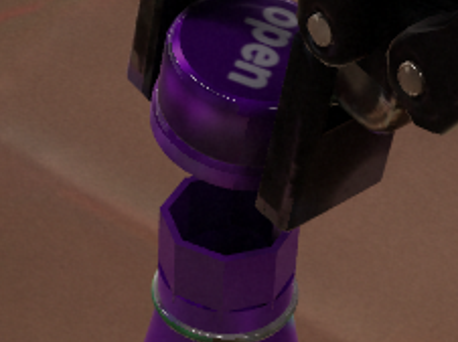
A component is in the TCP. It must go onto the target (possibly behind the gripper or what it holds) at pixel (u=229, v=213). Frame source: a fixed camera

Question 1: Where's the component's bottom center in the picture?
(240, 124)
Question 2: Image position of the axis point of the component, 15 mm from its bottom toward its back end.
(255, 56)
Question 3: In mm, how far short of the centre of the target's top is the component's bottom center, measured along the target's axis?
24 mm
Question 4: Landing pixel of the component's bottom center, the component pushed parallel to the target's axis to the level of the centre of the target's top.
(233, 234)
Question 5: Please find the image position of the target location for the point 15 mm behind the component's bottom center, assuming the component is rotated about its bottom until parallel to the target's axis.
(245, 49)
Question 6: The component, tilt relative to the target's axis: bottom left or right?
left
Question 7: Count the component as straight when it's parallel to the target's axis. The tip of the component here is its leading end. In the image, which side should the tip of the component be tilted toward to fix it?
Right
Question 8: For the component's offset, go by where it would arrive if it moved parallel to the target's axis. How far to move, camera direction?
5 mm away from the camera.
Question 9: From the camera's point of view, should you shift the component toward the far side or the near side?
The far side
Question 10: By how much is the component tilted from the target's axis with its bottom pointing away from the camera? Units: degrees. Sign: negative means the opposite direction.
6
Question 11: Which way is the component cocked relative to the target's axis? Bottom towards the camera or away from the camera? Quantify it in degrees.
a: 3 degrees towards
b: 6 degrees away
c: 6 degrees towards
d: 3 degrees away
b
